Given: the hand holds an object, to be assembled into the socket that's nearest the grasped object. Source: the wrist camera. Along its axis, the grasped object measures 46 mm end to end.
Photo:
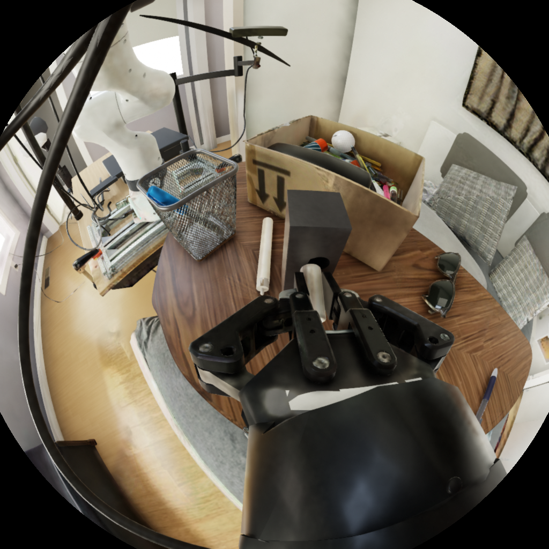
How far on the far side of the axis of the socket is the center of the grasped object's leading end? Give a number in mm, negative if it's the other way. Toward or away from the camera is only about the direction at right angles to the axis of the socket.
4.8
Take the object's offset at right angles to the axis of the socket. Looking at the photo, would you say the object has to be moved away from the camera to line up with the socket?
No
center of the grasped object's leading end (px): [309, 268]
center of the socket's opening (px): [318, 263]
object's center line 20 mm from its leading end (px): [311, 290]
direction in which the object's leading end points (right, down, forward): [0.00, -0.86, 0.51]
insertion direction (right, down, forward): [0.00, -0.85, 0.53]
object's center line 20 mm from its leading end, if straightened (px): [312, 289]
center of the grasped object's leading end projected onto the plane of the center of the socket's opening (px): [309, 267]
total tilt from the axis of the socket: 1°
